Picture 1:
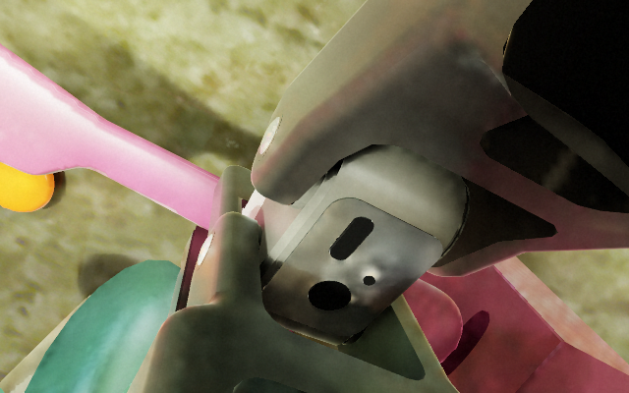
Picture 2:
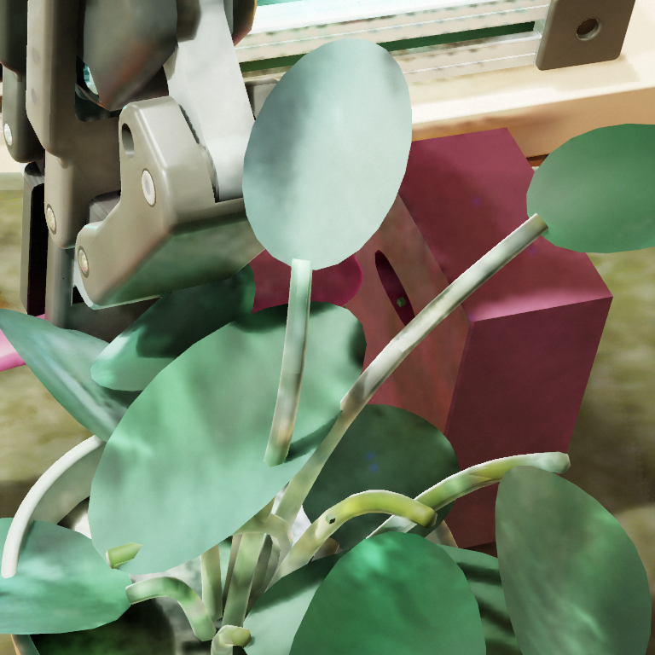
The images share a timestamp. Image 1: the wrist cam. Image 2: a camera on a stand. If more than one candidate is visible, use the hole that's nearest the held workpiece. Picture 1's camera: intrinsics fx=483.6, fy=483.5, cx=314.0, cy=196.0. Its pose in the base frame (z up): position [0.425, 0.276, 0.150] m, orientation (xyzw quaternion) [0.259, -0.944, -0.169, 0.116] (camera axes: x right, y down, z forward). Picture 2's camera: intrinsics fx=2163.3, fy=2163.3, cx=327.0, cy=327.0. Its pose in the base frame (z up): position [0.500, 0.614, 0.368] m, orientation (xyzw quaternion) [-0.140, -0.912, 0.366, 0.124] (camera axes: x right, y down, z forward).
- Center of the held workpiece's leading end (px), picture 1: (453, 350)
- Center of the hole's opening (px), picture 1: (461, 344)
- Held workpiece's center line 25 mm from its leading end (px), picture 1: (369, 303)
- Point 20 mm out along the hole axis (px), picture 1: (403, 317)
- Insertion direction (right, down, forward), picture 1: [0.84, 0.45, 0.31]
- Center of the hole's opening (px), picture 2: (394, 290)
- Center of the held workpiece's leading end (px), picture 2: (359, 262)
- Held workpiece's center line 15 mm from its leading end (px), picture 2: (291, 279)
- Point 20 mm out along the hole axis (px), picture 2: (307, 305)
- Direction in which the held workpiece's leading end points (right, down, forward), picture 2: [0.94, -0.25, 0.22]
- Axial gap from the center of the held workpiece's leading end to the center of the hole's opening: 8.8 mm
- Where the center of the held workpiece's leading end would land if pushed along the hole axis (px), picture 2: (398, 256)
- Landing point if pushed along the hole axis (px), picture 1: (479, 362)
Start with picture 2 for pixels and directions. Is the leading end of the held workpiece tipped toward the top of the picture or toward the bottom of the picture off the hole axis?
Up
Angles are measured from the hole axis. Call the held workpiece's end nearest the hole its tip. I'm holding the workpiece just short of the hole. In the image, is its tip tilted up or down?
Up
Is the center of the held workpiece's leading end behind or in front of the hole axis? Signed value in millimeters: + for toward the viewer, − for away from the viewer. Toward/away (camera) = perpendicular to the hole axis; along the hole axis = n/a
5.2
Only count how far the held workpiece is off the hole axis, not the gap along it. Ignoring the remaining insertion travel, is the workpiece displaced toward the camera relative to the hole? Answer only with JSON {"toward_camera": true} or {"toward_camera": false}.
{"toward_camera": true}
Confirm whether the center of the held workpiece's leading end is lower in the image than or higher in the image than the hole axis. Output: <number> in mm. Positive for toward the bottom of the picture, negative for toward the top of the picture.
-7.1
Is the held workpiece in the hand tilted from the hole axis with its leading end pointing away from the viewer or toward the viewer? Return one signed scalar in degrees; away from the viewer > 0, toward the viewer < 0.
-6
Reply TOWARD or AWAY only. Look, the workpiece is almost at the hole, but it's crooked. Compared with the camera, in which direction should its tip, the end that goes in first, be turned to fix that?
AWAY
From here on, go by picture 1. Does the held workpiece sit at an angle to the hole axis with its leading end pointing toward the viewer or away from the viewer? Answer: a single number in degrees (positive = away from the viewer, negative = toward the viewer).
-7
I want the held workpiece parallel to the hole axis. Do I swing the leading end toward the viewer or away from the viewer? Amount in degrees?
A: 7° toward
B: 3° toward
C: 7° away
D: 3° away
C
